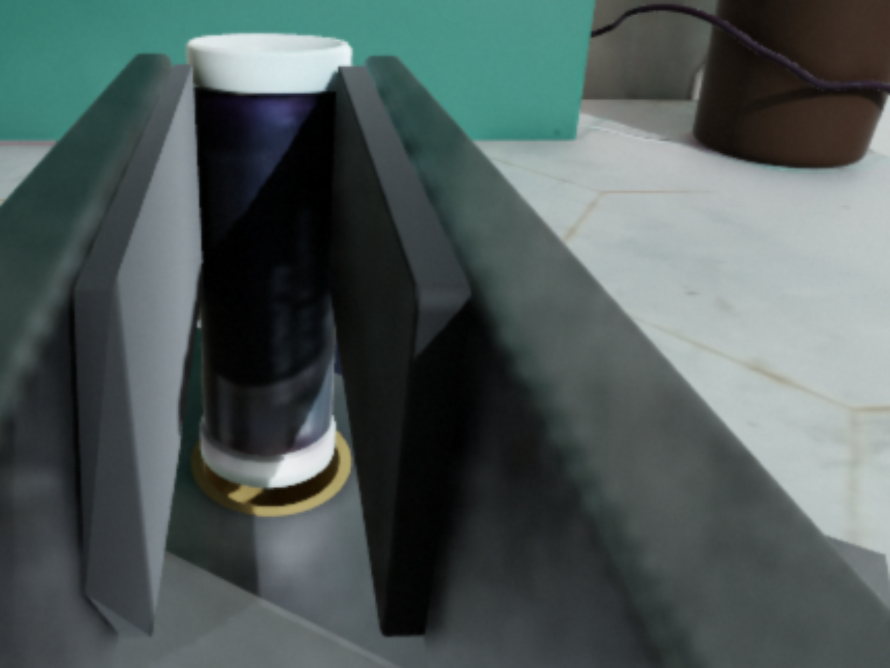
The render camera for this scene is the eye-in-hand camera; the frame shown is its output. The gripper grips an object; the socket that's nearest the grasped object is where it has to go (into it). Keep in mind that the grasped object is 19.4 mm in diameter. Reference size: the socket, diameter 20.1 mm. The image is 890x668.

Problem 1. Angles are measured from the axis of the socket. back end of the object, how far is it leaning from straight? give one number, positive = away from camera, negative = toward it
+4°
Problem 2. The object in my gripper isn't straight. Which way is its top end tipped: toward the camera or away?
Away from the camera.
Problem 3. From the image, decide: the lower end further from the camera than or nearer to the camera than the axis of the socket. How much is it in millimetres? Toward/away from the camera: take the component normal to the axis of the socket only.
0.2 mm nearer
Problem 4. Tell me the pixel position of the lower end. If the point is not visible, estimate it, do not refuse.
(267, 447)
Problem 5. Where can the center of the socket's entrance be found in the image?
(271, 457)
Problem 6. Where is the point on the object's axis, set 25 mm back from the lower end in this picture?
(268, 291)
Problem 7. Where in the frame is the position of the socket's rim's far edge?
(271, 414)
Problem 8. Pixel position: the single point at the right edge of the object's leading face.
(334, 447)
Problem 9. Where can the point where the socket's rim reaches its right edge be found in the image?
(339, 456)
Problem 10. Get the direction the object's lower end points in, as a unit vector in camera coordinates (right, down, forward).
[-0.02, 0.92, 0.39]
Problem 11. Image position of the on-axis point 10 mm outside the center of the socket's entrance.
(271, 402)
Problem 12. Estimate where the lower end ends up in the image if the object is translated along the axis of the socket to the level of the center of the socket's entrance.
(267, 457)
